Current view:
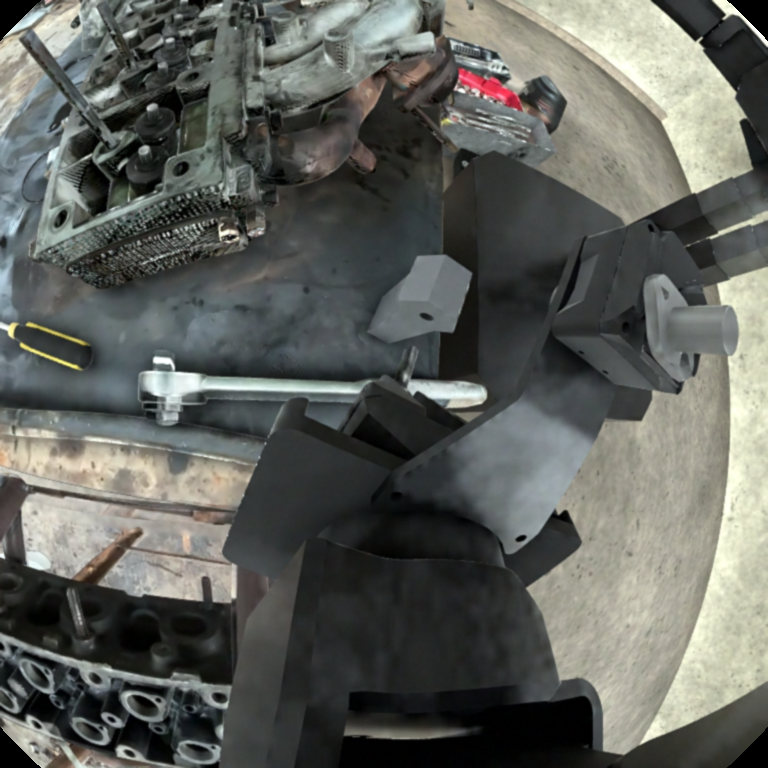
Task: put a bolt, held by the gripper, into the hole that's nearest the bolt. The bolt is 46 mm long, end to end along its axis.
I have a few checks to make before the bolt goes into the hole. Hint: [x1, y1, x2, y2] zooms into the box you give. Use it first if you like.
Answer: [350, 270, 480, 400]
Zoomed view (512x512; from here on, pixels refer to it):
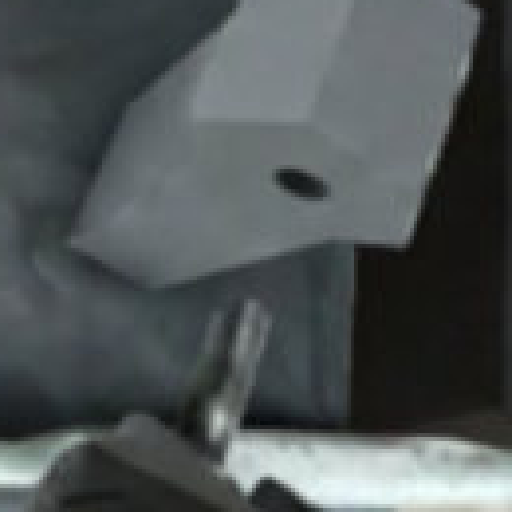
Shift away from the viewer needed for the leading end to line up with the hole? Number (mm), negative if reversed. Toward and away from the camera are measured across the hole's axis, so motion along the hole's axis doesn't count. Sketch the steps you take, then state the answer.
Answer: Leading end at [242, 315], hole at [301, 184]
Gap along the axis ≈ 18.5 mm
Pushed straight in, it lands at [285, 206]
Its miss has a component of 26.8 px away from the viewer
Scale that way ≈ 2.72 px/mm
Offset = 26.8 / 2.72 = 9.9 mm
Final answer: -9.9
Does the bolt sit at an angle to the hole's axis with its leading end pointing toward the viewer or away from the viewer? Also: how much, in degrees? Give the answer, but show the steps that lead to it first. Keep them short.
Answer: If it were straight, the bolt would be seen about 71° from end-on
It's seen about 46° from end-on
Its tail end leans 71 - 46 = 25° toward the viewer, so its leading end points away from the viewer
Final answer: away, 25 degrees
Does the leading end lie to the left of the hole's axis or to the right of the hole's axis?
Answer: left
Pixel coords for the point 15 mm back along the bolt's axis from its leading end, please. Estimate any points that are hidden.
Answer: [219, 389]
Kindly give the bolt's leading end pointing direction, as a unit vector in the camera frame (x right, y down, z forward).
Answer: [0.26, -0.75, 0.60]
